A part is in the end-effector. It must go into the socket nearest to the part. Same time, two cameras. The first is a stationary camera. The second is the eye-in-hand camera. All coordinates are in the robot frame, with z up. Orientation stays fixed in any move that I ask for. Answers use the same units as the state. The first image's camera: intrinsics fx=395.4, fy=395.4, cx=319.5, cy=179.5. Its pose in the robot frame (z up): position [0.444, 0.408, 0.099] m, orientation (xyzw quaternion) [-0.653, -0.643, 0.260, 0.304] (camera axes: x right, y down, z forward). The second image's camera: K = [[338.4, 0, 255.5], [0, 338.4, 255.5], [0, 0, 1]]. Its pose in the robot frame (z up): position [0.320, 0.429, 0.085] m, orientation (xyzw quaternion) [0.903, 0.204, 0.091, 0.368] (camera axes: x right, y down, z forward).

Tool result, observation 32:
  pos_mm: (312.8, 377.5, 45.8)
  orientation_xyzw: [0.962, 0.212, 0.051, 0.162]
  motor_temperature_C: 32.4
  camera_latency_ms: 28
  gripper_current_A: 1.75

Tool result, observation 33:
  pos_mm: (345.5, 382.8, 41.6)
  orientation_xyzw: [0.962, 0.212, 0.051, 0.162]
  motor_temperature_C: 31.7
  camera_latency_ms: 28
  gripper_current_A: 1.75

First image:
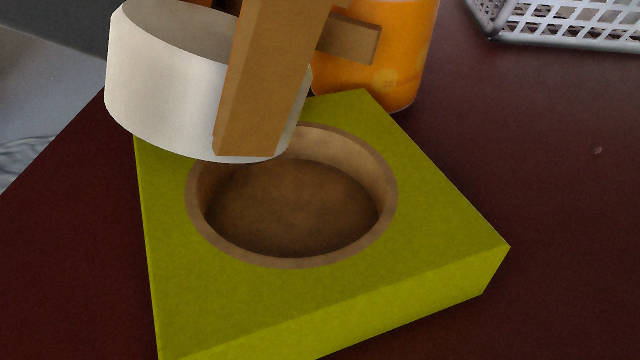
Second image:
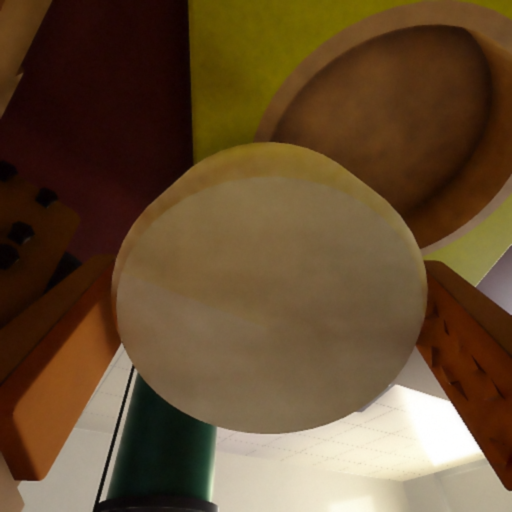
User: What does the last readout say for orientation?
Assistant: [0.962, 0.212, 0.051, 0.162]
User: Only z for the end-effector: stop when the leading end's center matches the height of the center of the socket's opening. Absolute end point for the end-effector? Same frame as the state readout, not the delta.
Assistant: (345.5, 382.8, 30.6)
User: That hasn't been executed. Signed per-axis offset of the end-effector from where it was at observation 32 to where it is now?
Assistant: (32.7, 5.3, -4.2)
